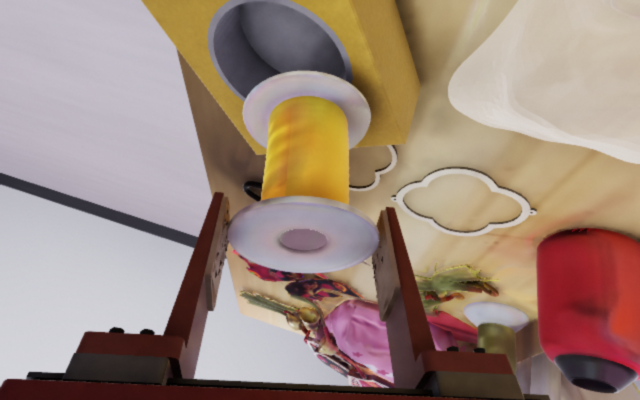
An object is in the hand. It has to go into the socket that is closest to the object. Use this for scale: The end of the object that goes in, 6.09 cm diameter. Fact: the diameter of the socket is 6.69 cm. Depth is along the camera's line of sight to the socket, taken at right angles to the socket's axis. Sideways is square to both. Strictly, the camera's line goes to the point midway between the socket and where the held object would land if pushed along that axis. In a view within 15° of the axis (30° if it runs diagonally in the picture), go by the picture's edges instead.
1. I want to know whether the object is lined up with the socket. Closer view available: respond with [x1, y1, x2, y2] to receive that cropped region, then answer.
[130, 0, 520, 390]
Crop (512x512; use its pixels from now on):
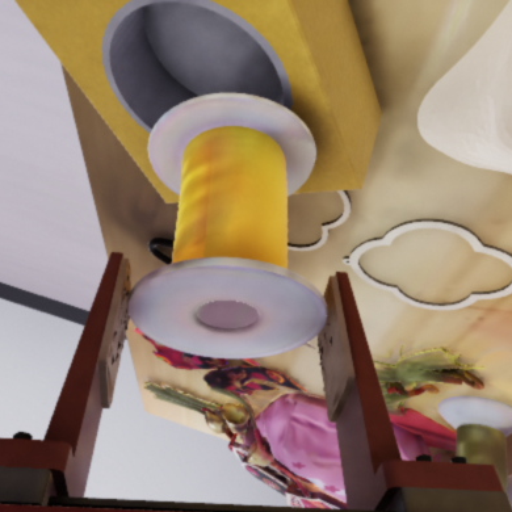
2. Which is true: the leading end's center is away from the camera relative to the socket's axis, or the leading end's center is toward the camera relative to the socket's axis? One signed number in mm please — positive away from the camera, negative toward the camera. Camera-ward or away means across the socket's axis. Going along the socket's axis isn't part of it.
6
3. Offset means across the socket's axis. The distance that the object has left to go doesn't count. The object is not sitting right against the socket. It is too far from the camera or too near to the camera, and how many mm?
Too far from the camera, by 6 mm.
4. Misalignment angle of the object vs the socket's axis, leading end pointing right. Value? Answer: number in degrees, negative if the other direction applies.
-15
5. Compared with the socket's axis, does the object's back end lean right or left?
Right
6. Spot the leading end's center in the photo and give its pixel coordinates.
[232, 155]
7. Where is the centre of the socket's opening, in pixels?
[195, 88]
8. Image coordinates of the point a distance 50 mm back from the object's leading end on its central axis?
[225, 273]
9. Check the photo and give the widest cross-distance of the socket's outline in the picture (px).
189 px
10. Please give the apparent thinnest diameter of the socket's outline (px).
135 px
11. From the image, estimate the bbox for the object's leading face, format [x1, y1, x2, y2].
[148, 90, 315, 205]
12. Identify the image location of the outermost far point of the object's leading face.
[206, 202]
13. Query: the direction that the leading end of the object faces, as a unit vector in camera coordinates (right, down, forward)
[0.03, -0.85, 0.52]
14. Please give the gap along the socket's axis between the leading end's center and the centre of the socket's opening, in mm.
15 mm
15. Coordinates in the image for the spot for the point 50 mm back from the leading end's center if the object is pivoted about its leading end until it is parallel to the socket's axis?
[182, 265]
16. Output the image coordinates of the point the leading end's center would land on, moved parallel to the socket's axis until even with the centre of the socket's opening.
[244, 127]
